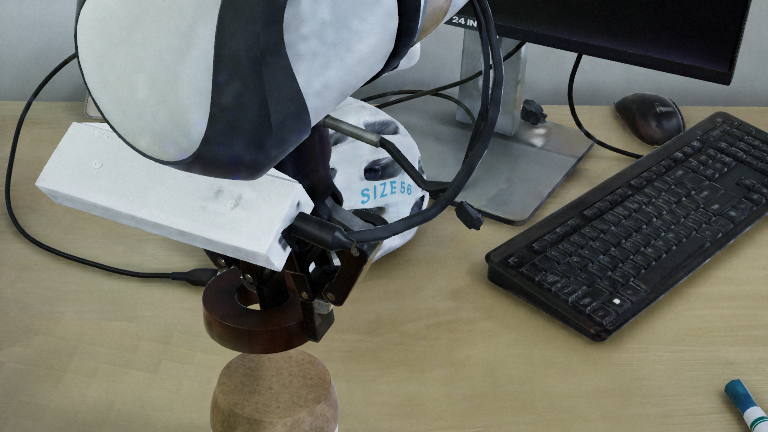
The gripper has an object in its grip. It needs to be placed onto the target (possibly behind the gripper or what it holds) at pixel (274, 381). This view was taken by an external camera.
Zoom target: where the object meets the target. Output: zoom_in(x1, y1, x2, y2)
zoom_in(170, 212, 390, 432)
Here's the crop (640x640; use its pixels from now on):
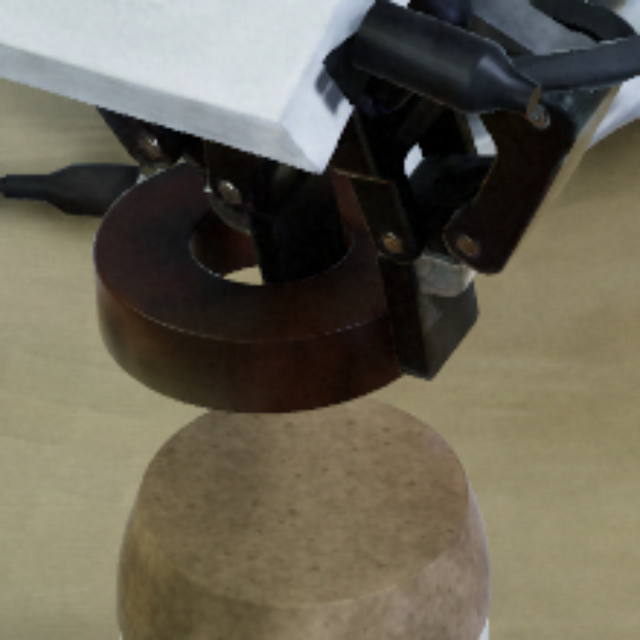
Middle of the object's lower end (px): (274, 311)
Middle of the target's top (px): (305, 493)
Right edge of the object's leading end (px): (449, 304)
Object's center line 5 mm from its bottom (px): (273, 291)
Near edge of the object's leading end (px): (274, 416)
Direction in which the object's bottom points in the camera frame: [-0.02, 0.87, 0.49]
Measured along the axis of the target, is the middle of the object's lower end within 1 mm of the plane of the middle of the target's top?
No
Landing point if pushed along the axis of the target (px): (276, 530)
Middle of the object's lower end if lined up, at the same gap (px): (304, 276)
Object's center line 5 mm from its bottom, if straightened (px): (274, 292)
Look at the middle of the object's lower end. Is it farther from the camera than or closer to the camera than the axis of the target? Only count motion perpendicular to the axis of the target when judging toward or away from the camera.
Closer
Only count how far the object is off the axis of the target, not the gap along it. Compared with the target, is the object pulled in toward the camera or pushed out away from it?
Pulled in
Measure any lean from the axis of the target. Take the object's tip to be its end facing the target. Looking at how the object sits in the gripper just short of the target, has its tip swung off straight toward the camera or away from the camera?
Its tip has swung 4° toward the camera.
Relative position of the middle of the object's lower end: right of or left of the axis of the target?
Left
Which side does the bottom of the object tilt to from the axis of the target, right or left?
Right
